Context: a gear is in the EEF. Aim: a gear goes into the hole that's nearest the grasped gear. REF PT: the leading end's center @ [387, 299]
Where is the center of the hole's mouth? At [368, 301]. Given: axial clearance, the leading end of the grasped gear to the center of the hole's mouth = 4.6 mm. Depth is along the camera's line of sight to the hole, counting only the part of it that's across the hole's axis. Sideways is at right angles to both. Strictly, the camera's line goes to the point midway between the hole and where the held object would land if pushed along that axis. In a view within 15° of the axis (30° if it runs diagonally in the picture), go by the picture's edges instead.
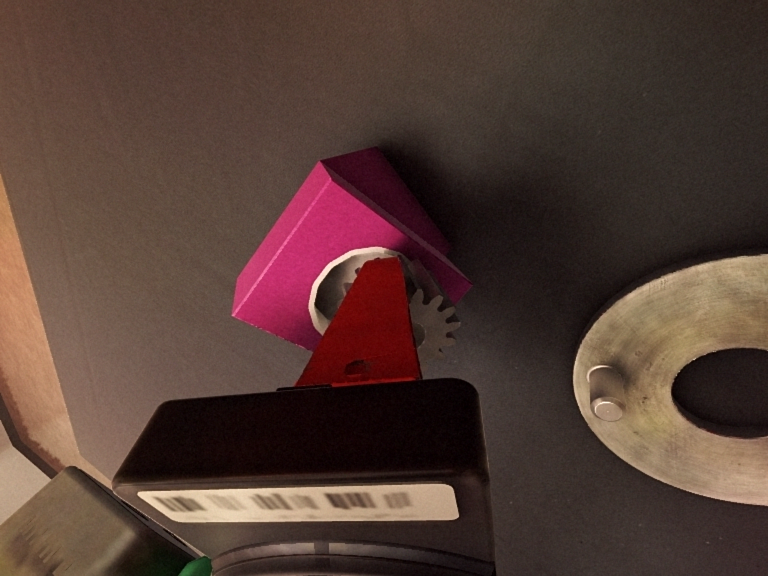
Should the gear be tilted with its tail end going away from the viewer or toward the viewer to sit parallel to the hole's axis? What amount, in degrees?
Toward, 4.2°
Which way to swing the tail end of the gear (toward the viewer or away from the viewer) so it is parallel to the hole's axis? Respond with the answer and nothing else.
Toward
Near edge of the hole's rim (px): [345, 258]
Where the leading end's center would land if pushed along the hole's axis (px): [384, 293]
